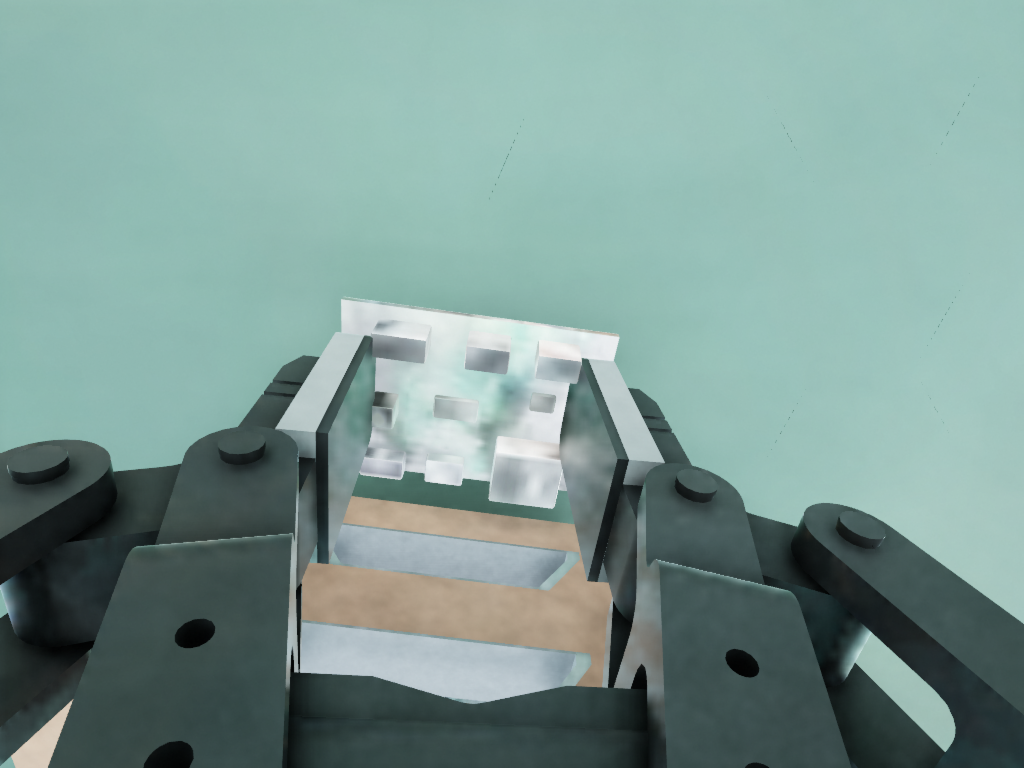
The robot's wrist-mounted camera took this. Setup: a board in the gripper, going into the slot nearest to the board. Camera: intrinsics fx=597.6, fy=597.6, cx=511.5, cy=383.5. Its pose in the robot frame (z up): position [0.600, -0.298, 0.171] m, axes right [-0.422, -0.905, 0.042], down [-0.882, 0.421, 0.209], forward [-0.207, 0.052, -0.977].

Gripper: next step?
Swing the board's tail end 3° farther from the camera, pivoting on its leading end. Shift the board 2.2 mm left and 3.6 mm closer to the camera. Then push it straight in.
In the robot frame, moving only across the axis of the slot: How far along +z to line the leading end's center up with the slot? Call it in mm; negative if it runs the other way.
3.4
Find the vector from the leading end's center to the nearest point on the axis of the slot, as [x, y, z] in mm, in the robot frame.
[0.4, 2.3, 3.4]
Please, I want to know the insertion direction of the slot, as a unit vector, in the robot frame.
[-0.81, 0.52, -0.26]
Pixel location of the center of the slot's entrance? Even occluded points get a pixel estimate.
(442, 555)
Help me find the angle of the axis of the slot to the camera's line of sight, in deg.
47°
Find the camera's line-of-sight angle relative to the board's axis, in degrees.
50°
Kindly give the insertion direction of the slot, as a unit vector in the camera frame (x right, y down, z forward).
[-0.14, 0.88, 0.45]
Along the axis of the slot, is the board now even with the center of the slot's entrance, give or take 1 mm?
No
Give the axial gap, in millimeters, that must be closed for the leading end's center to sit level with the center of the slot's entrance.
16.5 mm
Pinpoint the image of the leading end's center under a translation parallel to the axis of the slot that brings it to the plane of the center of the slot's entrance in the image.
(453, 545)
